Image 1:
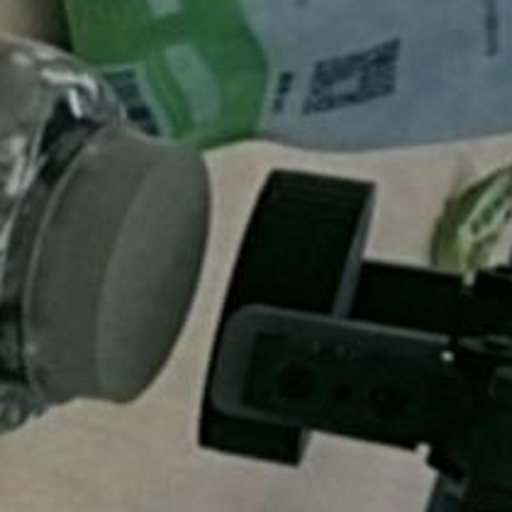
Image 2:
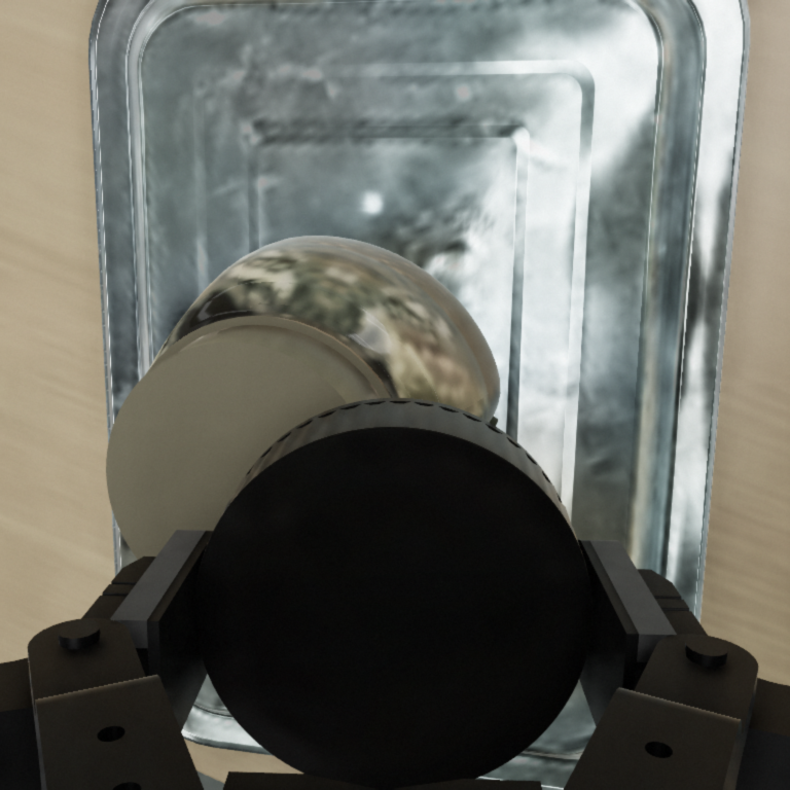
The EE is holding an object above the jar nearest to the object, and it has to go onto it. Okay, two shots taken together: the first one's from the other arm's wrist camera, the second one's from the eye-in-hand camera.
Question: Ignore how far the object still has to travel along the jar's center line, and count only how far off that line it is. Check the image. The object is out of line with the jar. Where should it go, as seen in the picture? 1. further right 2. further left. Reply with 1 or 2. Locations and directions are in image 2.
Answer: 2

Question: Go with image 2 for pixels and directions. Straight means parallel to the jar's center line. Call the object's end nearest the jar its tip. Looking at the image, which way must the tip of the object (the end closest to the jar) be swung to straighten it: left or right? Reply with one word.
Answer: right

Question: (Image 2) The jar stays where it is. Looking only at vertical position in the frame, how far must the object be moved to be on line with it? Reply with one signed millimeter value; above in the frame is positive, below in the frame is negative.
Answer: +11.6 mm

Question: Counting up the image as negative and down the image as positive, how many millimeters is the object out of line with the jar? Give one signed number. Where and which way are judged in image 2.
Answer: +11.6 mm

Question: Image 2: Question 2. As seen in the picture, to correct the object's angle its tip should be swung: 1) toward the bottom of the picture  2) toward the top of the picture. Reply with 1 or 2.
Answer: 1

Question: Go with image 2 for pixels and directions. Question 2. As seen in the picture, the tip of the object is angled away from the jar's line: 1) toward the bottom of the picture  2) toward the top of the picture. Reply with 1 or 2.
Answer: 2

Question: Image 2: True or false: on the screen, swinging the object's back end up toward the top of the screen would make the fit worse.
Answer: False
